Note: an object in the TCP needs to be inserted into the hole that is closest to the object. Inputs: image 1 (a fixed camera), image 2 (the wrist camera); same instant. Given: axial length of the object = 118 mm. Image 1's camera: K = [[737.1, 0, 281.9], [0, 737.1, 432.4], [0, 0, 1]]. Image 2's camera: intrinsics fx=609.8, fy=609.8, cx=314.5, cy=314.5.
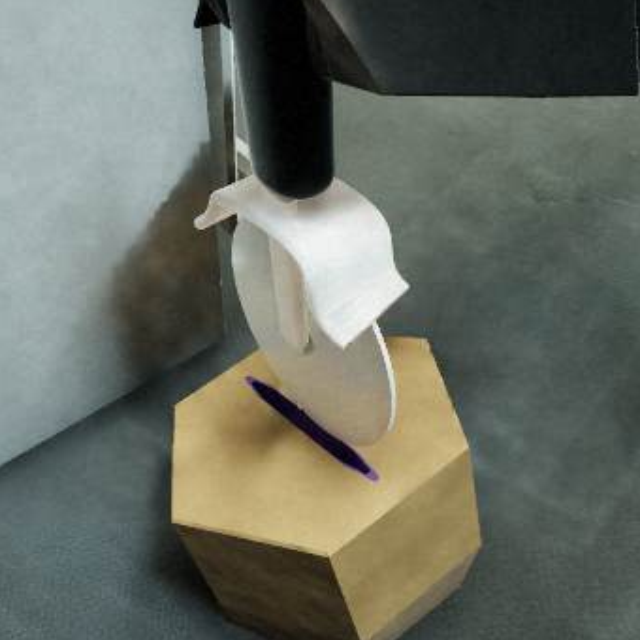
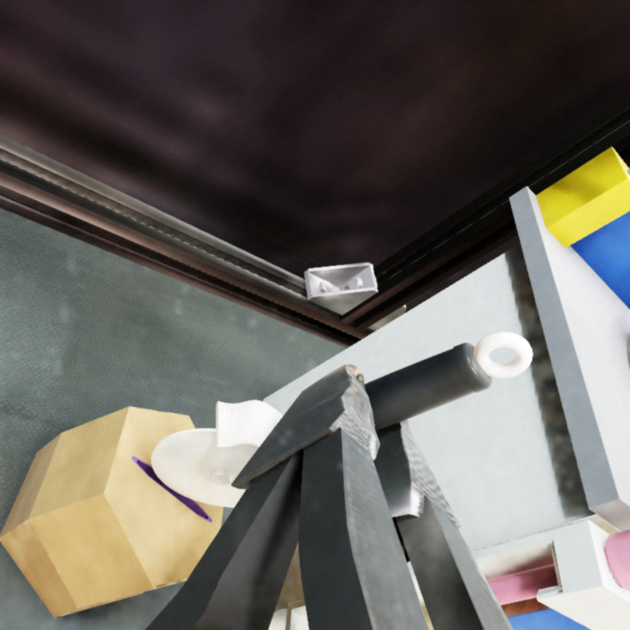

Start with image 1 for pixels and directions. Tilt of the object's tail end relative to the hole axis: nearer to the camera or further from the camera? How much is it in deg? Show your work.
If it were straight, the object would be seen about 47° from end-on
It's seen about 41° from end-on
Its tail end leans 47 - 41 = 6° nearer to the camera, so its leading end points further from the camera
Answer: Nearer, 6°
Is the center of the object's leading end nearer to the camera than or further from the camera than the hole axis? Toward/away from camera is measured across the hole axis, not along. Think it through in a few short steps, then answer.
Image 1: leading end at (314, 418), hole at (305, 423)
Image 2: leading end at (174, 489), hole at (174, 491)
Let g be the gap along the axis, d the offset away from image 1's camera, and s the offset to the right in image 1
s ≈ 1.8 mm
In image 1 it looks 0.3 mm out along the axis: 0.73 g + 0.68 d - 0.01 s = 0.3
In image 2 it looks -0.5 mm across the axis (down is positive): 0.9 d + 0.44 s = -0.5
Solving: g = 1.8 mm, d = -1.4 mm
Answer: Nearer
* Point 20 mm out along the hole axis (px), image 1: (277, 341)
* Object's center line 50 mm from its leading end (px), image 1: (292, 171)
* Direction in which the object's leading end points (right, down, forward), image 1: [0.09, 0.64, 0.76]
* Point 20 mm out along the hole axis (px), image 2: (226, 474)
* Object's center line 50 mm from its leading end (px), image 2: (296, 441)
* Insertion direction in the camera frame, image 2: [-0.88, 0.35, 0.32]
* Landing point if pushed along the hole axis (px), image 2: (169, 490)
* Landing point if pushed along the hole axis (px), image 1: (316, 425)
